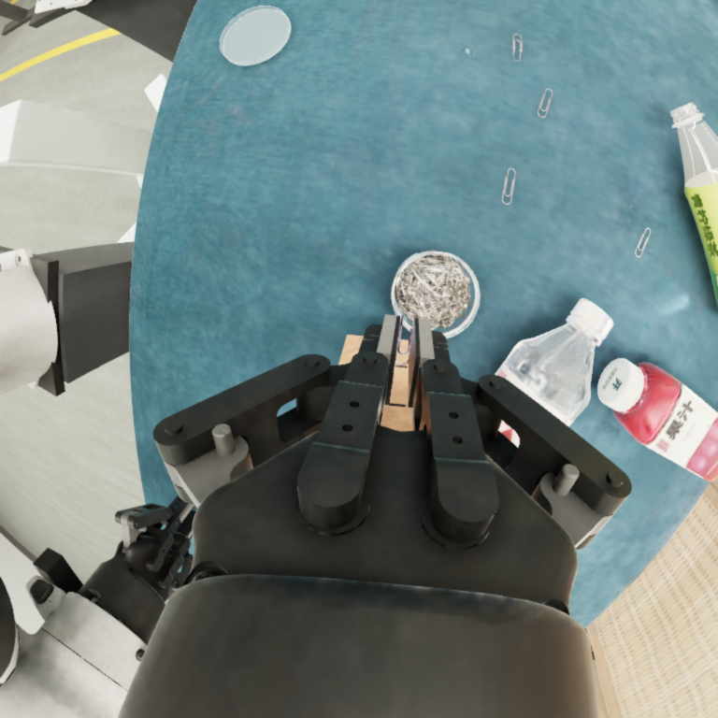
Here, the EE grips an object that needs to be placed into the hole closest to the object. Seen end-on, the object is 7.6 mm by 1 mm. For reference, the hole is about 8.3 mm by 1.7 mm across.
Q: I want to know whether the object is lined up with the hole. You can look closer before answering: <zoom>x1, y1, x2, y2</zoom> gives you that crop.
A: <zoom>290, 300, 440, 450</zoom>
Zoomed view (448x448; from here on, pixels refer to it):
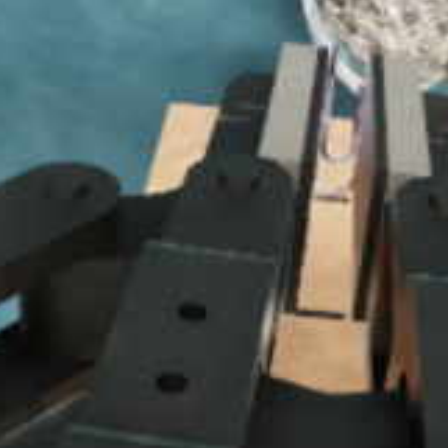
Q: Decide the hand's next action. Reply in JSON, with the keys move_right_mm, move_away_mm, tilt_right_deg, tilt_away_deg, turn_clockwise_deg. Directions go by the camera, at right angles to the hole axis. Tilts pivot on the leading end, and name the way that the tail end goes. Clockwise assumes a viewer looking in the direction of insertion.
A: {"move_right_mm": 0.5, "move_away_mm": 0.0, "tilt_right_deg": -1, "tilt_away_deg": 1, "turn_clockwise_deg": 0}
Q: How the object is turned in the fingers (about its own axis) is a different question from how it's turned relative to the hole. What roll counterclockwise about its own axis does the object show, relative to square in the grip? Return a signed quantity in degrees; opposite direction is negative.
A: 1
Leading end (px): [331, 194]
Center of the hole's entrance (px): [319, 314]
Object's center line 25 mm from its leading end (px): [349, 58]
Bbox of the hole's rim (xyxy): [296, 309, 343, 319]
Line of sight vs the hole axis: 47°
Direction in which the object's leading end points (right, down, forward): [-0.04, 0.80, 0.60]
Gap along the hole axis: 26.2 mm
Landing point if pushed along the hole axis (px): [317, 313]
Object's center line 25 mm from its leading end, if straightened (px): [346, 57]
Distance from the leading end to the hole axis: 0.5 mm
